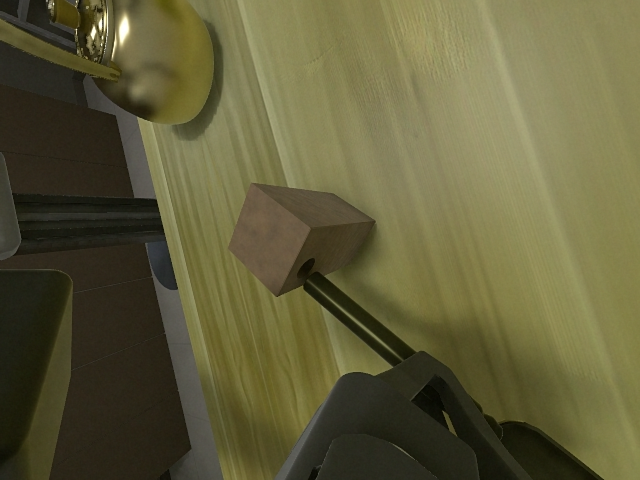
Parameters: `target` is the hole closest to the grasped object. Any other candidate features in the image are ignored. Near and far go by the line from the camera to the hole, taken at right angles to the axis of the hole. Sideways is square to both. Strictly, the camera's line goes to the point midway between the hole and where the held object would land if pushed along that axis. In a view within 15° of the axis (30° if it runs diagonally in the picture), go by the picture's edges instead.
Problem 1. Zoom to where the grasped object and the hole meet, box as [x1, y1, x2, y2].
[280, 250, 380, 350]
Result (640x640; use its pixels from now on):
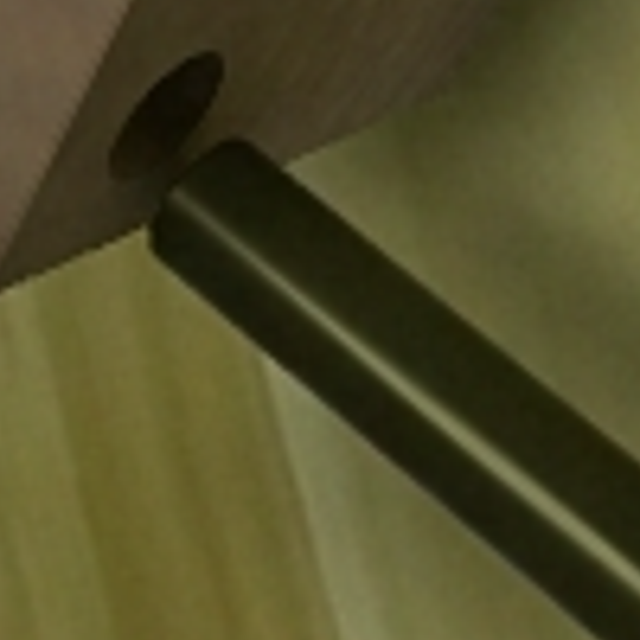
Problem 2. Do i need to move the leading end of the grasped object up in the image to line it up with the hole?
Yes
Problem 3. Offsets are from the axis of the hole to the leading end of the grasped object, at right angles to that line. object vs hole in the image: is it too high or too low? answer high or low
low
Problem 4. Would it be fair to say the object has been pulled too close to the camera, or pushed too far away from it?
pushed
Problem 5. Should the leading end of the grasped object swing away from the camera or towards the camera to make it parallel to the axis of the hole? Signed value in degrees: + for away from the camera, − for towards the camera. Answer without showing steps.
-5.4
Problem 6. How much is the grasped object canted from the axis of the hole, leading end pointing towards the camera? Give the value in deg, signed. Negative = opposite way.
-5.4
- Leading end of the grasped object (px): (197,194)
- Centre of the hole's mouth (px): (167,117)
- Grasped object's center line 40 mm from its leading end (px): (557,494)
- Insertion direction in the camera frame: [-0.73, -0.56, 0.39]
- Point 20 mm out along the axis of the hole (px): (341,269)
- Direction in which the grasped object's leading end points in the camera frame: [-0.72, -0.51, 0.47]
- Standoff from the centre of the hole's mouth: 3.2 mm
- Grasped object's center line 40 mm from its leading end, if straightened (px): (552,508)
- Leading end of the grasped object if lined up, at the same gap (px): (194,141)
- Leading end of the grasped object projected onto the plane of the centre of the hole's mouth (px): (172,172)
